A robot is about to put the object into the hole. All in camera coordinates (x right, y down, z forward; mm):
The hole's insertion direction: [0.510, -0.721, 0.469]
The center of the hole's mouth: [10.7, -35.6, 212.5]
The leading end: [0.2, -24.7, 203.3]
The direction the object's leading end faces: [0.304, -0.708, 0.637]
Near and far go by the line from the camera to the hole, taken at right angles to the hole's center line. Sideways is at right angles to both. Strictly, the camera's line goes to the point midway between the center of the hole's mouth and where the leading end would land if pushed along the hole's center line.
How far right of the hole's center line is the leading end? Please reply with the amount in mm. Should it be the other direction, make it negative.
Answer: -2

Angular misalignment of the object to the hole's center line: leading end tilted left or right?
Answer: Left

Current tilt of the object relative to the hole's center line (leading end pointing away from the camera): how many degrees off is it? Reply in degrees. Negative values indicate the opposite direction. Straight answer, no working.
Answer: +13

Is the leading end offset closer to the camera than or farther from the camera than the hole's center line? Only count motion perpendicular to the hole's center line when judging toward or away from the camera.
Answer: Closer
